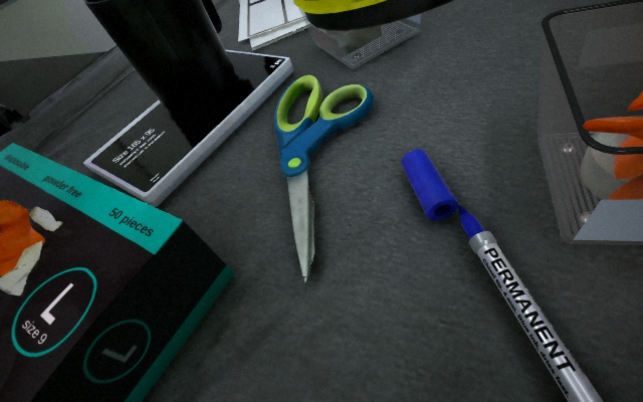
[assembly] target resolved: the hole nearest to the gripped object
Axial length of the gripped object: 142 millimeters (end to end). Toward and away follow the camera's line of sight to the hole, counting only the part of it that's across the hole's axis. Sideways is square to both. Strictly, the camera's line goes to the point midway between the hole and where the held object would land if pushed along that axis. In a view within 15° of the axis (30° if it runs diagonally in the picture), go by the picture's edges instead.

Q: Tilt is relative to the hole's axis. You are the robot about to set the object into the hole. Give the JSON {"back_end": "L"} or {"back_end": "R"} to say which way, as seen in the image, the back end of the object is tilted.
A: {"back_end": "R"}
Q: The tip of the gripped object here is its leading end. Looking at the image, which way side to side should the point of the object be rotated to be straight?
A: Right
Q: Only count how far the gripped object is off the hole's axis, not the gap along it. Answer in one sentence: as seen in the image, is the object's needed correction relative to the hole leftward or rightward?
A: Its needed correction is leftward.
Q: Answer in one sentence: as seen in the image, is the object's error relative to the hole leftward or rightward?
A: Its error is rightward.
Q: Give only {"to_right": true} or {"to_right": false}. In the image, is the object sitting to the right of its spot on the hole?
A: {"to_right": true}
